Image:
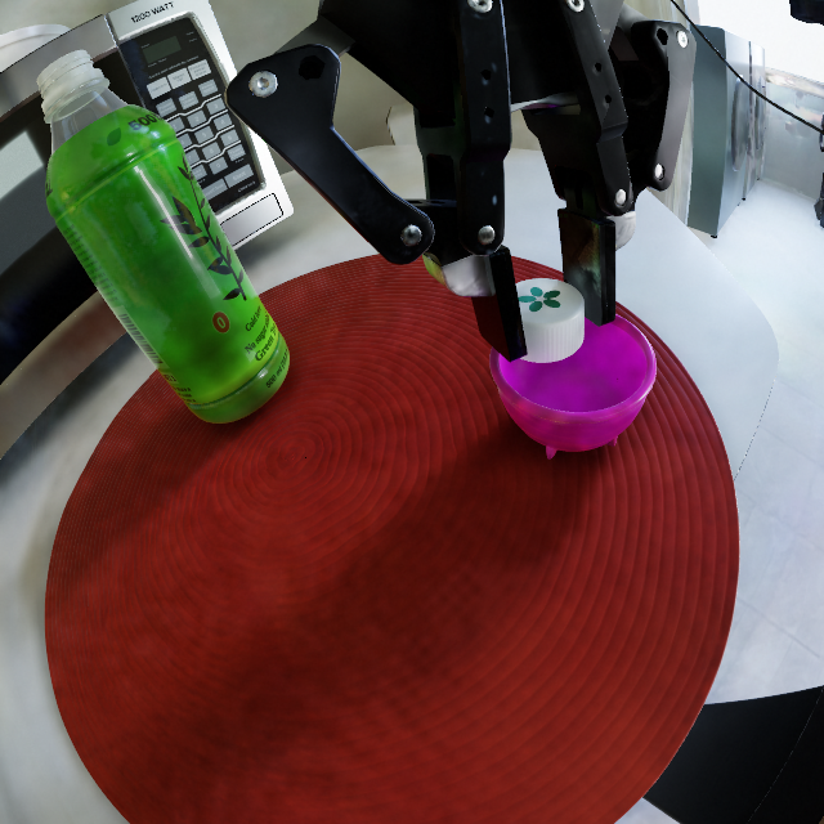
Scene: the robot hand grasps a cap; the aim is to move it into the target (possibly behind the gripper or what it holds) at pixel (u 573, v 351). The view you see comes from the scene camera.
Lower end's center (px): [542, 336]
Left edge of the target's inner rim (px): [497, 351]
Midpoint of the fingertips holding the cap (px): [548, 331]
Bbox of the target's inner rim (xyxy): [497, 307, 648, 410]
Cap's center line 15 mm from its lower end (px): [540, 301]
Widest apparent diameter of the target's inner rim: 151 px
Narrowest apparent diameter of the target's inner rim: 103 px
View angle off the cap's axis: 52.0 degrees
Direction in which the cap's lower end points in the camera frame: [0.24, 0.66, 0.71]
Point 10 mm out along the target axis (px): [574, 329]
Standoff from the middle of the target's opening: 2 mm
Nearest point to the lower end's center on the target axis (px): [573, 347]

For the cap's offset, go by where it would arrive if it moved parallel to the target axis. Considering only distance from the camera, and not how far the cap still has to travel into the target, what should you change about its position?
Move it closer to the camera

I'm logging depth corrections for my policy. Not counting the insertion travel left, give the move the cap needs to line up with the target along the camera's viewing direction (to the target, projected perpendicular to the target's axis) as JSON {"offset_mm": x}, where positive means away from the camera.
{"offset_mm": -6}

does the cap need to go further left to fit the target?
no

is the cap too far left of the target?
yes

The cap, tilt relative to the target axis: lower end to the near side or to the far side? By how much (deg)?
Near side, 1.6 degrees
